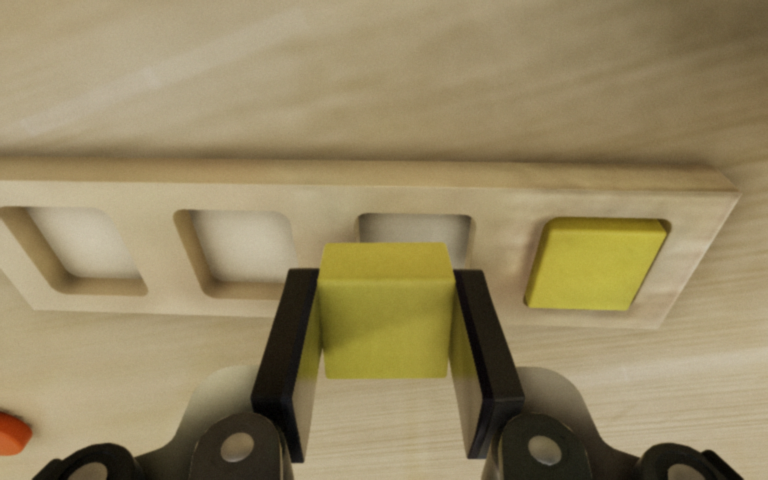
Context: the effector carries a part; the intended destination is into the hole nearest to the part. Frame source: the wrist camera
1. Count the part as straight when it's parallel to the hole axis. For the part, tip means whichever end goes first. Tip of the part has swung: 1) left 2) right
1

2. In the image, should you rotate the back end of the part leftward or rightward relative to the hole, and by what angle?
Leftward, 3°

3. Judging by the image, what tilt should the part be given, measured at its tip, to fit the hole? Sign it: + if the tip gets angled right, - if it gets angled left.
3°

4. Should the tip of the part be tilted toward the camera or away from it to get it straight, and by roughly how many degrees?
Toward the camera, 10°

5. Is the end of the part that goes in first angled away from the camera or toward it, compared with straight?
away

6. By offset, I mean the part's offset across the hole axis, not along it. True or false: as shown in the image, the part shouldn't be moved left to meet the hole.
True

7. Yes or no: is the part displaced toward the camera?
Yes

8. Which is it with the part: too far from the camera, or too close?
Too close to the camera, 2.4 mm.

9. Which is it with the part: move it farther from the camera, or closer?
Move it farther from the camera, 2.4 mm.
